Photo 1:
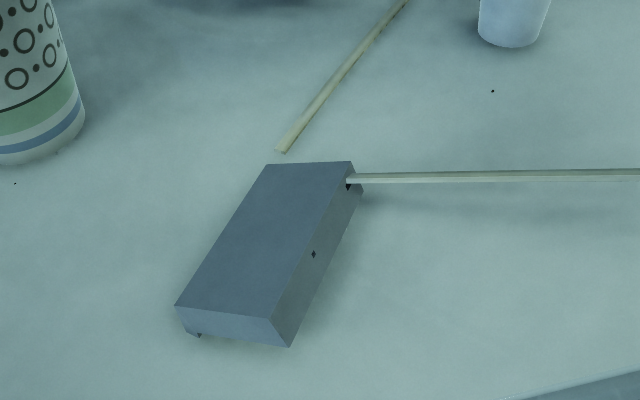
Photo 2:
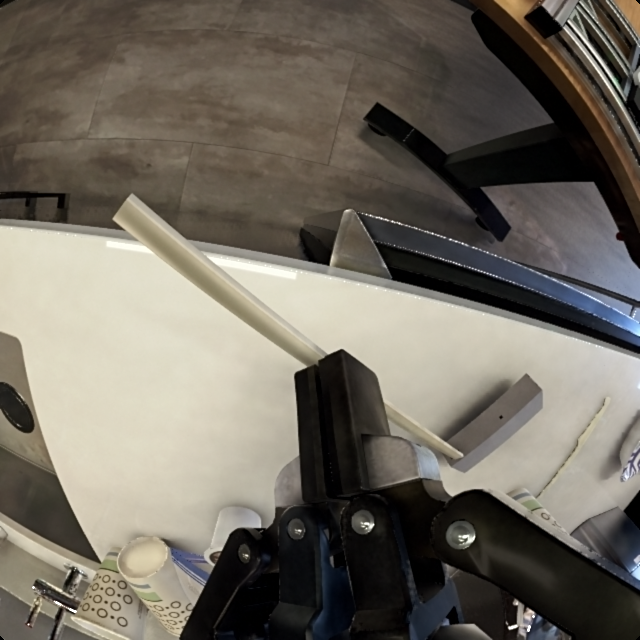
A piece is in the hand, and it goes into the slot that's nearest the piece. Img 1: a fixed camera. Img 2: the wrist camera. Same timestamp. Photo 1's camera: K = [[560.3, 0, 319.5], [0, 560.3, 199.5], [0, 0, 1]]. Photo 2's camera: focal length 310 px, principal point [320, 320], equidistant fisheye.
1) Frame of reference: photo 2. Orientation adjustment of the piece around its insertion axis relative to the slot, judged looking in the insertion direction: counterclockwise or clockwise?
counterclockwise

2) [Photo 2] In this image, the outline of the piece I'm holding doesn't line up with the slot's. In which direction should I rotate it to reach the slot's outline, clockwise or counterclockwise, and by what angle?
Counterclockwise, 21°.

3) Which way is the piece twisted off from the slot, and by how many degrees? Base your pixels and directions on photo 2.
Clockwise, 21°

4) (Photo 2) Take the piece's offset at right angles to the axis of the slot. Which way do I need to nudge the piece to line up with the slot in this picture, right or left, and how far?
Left, 3 mm

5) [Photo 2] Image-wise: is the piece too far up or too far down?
Too far down

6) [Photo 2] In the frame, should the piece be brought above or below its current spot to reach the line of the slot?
Above
